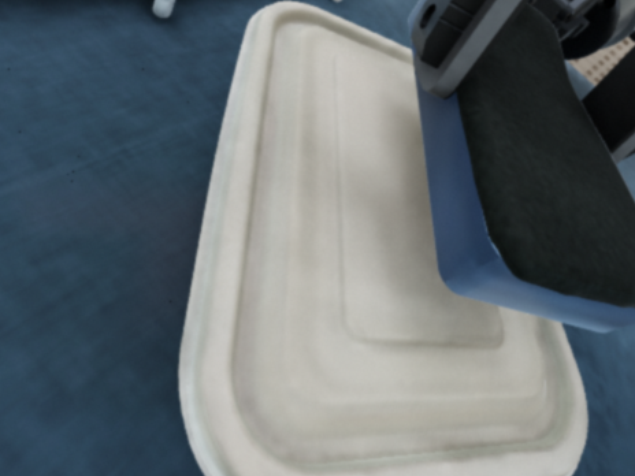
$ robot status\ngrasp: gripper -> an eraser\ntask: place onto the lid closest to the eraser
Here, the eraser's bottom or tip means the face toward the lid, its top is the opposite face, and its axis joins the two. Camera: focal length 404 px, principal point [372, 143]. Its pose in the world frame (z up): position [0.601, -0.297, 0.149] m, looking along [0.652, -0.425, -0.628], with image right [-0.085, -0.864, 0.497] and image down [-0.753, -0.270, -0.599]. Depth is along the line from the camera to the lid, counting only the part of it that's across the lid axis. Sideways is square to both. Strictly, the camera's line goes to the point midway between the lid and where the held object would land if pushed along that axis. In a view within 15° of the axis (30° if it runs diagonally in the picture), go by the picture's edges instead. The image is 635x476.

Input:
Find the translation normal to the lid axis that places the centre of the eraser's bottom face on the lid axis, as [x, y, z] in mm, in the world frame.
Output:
[6.5, 8.3, 0.0]
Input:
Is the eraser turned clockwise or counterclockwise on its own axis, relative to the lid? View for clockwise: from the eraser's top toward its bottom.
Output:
Clockwise
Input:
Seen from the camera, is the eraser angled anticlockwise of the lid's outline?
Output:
No
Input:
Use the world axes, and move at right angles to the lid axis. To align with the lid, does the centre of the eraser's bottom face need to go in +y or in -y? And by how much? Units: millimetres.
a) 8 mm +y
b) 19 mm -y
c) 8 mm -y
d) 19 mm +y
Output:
a
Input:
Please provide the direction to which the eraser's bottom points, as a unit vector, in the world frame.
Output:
[0.01, 0.01, -1.00]
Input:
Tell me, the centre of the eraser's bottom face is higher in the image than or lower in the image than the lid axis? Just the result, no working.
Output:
Lower
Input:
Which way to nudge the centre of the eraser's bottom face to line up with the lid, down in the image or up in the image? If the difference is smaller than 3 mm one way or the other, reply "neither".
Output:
Up
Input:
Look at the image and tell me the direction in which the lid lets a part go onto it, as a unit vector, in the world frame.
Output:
[0.00, 0.00, -1.00]
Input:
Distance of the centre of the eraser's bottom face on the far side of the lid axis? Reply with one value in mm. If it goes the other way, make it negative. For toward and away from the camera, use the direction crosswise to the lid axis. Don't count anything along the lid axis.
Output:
1
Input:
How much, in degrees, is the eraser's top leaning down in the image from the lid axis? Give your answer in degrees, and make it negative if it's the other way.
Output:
1
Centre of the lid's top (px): [407, 172]
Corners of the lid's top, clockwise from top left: [332, 47], [439, 91], [514, 349], [343, 337]
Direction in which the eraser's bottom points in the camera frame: [-0.51, 0.59, 0.63]
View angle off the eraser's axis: 62°
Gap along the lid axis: 31 mm
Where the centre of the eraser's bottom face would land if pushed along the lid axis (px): [429, 192]
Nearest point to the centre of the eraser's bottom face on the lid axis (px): [461, 118]
